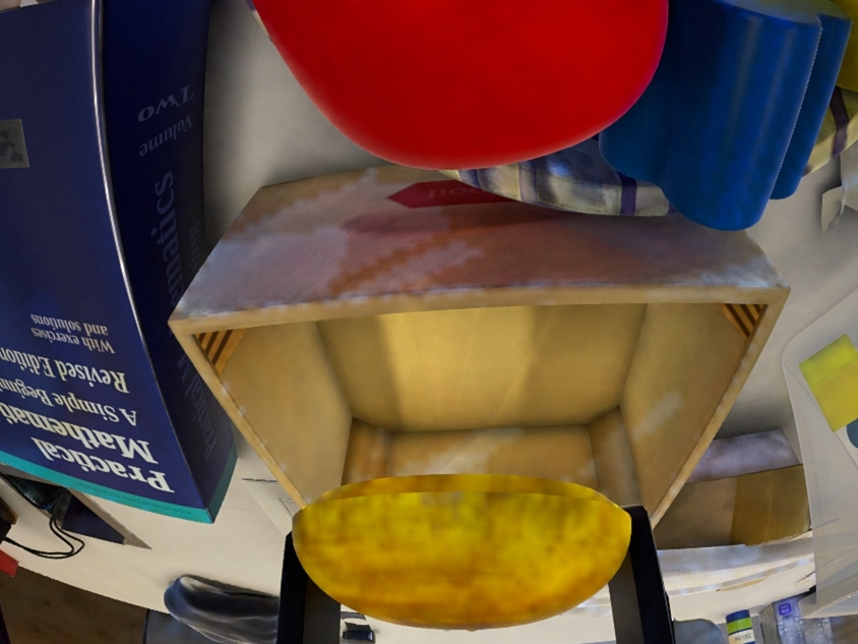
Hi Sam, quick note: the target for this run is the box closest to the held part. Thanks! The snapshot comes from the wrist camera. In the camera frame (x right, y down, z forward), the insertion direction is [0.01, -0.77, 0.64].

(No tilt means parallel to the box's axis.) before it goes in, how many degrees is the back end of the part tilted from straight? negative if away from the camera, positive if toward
-11°
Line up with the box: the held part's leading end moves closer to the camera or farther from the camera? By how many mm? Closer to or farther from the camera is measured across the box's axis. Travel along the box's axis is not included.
farther, 24 mm
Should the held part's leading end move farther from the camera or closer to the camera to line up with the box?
farther
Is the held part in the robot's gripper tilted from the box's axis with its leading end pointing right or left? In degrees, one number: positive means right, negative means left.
0
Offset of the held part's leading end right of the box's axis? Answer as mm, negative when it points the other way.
-6
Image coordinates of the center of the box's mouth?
(485, 474)
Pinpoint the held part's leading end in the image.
(461, 519)
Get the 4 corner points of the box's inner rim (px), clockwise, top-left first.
(187, 332), (769, 303), (638, 537), (342, 548)
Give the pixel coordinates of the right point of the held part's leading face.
(610, 513)
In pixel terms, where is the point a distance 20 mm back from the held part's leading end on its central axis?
(461, 611)
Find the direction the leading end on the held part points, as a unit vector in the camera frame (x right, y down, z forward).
[0.00, -0.88, 0.48]
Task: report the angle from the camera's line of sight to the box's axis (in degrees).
61°
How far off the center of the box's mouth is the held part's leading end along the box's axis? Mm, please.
24 mm
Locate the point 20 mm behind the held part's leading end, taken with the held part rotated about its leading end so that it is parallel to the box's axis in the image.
(460, 609)
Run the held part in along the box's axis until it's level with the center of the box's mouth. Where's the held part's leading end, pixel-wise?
(461, 427)
